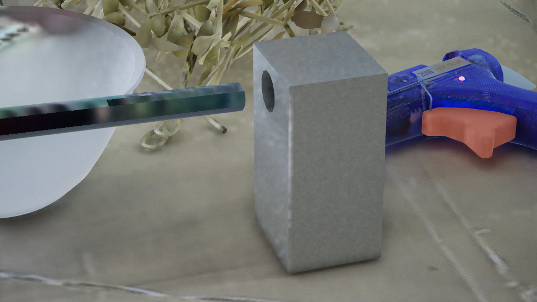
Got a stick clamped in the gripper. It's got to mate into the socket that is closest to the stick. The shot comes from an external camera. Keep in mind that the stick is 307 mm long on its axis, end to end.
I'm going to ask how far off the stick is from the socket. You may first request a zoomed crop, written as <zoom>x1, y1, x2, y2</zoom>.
<zoom>140, 20, 300, 180</zoom>
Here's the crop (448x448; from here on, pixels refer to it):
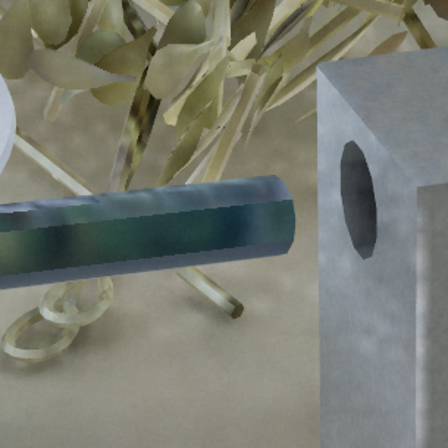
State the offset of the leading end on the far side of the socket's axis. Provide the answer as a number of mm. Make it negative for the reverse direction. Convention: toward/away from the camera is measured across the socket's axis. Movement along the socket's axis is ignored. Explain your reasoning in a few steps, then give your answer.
Leading end at (276, 215), socket at (358, 200)
Gap along the axis ≈ 9.5 mm
Pushed straight in, it lands at (348, 205)
Its miss has a component of 10.7 px farther from the camera
Scale that way ≈ 2.21 px/mm
Offset = 10.7 / 2.21 = 4.8 mm
Final answer: 4.8
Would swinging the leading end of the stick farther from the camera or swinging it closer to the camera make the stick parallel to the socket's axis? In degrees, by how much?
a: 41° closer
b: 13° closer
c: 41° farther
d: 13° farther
b
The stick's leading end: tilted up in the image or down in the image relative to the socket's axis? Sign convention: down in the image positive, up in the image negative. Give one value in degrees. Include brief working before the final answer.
Leading end at (276, 215)
20 mm back along its center line: (133, 232)
If it were straight, that would be at (122, 236)
The difference has a component of 3.2 px up in the image
At about 8.08 px/mm, that's 3.2 / 8.08 = 0.4 mm
Its tail end leans asin(0.4 / 20) = 1° that way, so its leading end points down in the image
Final answer: 1
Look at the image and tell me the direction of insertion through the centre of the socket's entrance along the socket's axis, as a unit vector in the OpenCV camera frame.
[0.95, -0.14, 0.27]
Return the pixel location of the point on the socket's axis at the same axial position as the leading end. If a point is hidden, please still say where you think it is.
(285, 210)
